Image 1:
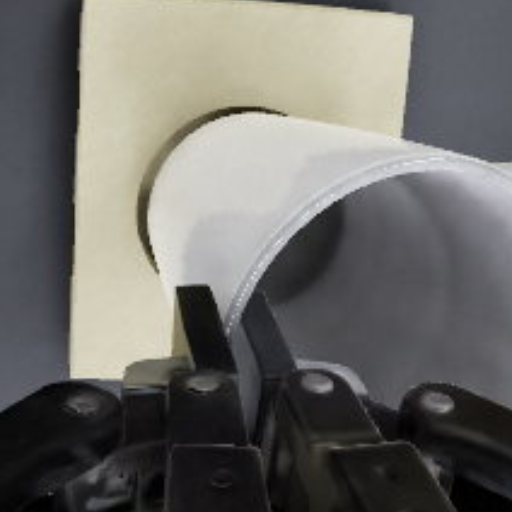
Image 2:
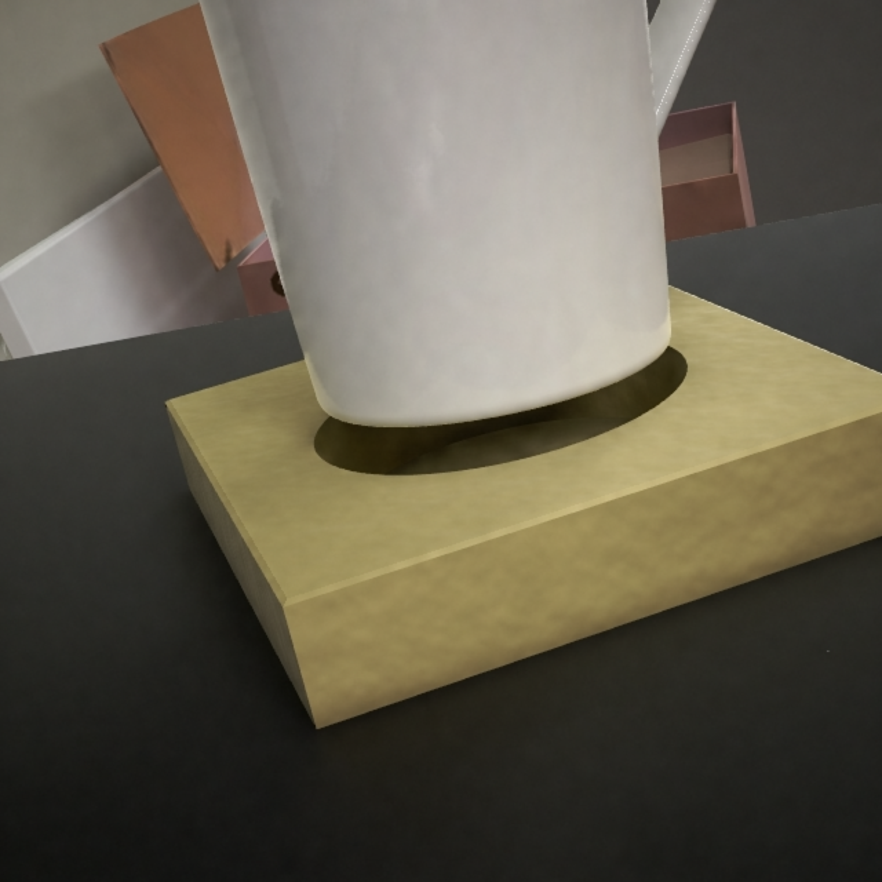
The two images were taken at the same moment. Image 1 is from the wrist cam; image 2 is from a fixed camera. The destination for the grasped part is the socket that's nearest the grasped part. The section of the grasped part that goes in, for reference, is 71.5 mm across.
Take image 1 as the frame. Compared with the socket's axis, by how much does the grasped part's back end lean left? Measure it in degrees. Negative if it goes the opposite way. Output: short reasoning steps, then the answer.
Leading end at (247, 213)
50 mm back along its center line: (293, 255)
If it were straight, that would be at (286, 262)
The difference has a component of 6.8 px right
At about 3.39 px/mm, that's 6.8 / 3.39 = 2.0 mm
Its back end leans asin(2.0 / 50) = 2° that way, so its leading end points left
Answer: -2

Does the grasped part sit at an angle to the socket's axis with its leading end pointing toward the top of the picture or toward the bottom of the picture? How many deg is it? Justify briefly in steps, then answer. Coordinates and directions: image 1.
Leading end at (247, 213)
50 mm back along its center line: (293, 255)
If it were straight, that would be at (286, 262)
The difference has a component of 5.9 px toward the top of the picture
At about 3.38 px/mm, that's 5.9 / 3.38 = 1.7 mm
Its back end leans asin(1.7 / 50) = 2° that way, so its leading end points toward the bottom of the picture
Answer: down, 2°

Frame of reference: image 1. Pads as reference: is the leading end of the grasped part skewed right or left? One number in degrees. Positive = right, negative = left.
-4

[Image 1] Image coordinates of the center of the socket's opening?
(242, 211)

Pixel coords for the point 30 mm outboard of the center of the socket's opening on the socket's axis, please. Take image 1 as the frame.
(262, 237)

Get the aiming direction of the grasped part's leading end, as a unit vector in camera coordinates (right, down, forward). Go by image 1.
[-0.11, -0.27, 0.96]

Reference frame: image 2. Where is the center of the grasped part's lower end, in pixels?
(494, 371)

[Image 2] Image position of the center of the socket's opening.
(498, 399)

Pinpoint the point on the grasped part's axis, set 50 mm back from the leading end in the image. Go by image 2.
(445, 113)

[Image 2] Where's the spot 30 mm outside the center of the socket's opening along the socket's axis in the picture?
(465, 250)

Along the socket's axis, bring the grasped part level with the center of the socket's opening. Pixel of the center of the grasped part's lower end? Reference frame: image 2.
(500, 397)

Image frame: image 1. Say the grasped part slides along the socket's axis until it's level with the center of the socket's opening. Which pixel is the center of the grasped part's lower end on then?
(244, 209)
